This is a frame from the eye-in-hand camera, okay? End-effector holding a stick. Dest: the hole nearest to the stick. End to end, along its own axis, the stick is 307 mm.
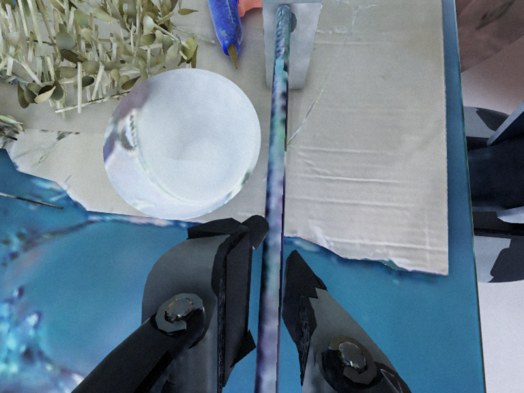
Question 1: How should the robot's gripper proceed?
Swing the stick's back end 2 degrees to the far side, pivoting on its leading end. Shift the stick 2 mm right and 8 mm to the far side. Then slide it straight in.
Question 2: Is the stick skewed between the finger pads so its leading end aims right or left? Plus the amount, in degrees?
1 degree left
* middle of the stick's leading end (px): [283, 14]
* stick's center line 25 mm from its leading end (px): [282, 44]
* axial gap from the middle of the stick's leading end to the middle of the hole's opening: 3 mm
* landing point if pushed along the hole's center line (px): [283, 10]
